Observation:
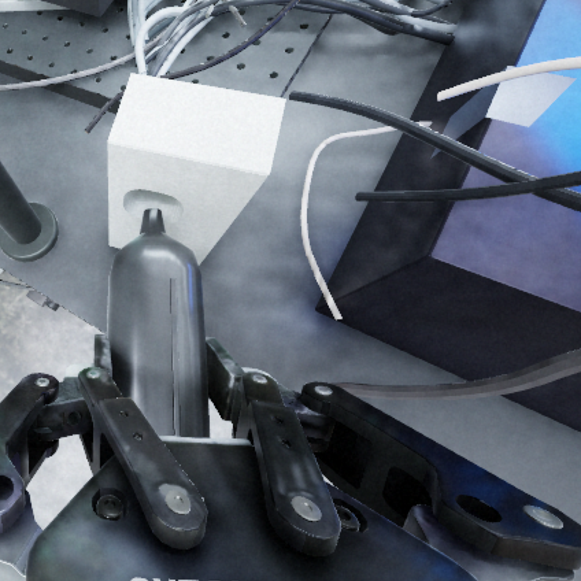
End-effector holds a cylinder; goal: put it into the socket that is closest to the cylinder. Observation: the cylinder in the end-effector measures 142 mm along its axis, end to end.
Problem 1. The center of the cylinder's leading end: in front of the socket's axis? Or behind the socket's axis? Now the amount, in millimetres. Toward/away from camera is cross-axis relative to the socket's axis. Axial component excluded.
0 mm
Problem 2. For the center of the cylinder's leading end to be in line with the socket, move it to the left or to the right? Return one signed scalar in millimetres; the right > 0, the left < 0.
-1
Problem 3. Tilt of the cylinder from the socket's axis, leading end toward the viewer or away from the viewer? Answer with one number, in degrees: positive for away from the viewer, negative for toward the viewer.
-3
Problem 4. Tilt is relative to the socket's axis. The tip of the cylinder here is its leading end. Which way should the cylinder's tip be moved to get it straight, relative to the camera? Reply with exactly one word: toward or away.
away
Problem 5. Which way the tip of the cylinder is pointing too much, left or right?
It points too much to the left.
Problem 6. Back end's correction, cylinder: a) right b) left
b
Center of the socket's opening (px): (152, 207)
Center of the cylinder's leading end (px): (152, 212)
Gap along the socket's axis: 3 mm
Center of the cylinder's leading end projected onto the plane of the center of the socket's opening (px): (153, 207)
